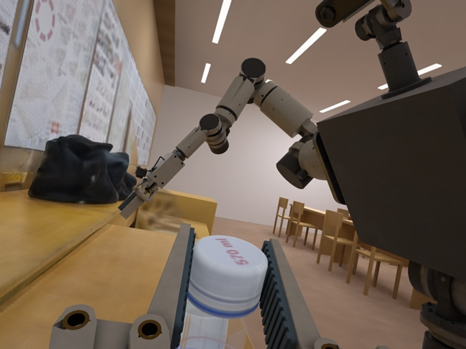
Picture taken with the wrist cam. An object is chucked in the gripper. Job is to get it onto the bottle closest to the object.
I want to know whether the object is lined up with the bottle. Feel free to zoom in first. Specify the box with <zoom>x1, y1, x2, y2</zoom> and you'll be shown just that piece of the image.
<zoom>130, 189, 290, 349</zoom>
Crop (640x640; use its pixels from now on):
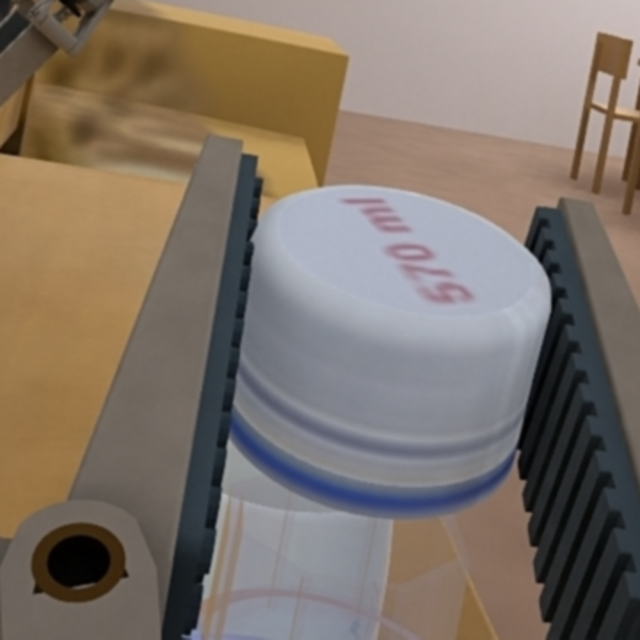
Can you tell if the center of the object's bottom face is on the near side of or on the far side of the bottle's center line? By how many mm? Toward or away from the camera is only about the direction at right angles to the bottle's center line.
near side, 0.2 mm
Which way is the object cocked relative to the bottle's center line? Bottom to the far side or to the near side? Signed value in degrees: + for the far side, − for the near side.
12
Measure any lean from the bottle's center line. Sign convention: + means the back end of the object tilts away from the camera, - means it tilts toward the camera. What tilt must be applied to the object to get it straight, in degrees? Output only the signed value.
+12
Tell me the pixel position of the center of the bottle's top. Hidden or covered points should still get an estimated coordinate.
(346, 521)
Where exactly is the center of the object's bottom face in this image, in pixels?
(366, 416)
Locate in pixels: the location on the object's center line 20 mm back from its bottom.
(404, 253)
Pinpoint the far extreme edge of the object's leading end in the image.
(382, 339)
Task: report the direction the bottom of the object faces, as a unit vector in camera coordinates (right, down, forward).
[-0.21, 0.96, 0.19]
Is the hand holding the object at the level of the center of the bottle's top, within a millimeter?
no
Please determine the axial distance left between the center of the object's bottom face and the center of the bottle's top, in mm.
12.0 mm
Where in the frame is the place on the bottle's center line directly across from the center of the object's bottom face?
(366, 415)
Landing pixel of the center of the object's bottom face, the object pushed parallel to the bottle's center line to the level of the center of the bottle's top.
(345, 522)
